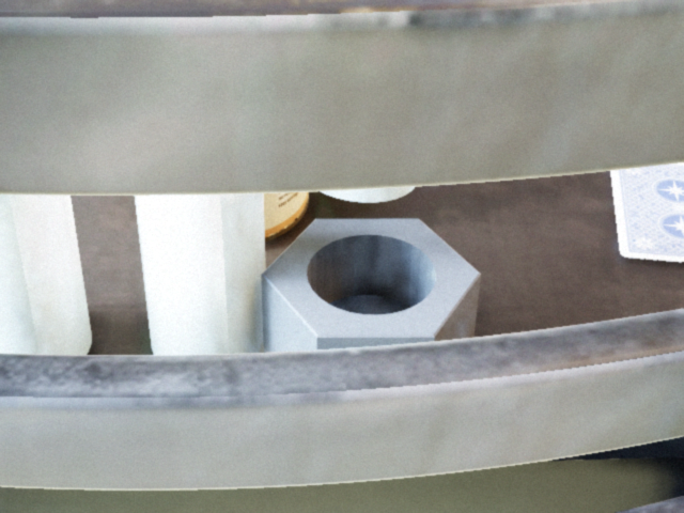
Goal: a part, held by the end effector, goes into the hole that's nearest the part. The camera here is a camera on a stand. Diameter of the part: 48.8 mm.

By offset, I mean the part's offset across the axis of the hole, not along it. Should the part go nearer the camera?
Yes
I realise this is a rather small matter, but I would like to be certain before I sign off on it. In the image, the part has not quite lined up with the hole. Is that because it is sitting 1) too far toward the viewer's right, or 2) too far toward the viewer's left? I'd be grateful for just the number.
2
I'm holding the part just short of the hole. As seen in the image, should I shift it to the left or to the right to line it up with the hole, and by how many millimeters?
To the right, 7.0 mm
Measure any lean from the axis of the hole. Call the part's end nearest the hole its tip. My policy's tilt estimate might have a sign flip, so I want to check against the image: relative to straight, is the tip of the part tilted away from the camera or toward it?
The tip is tilted toward the camera.
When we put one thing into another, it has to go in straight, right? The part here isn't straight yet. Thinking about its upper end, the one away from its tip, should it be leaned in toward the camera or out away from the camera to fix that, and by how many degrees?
In toward the camera, 2.5 degrees.
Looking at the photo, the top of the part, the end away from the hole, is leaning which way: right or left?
right
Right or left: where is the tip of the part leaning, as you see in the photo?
left
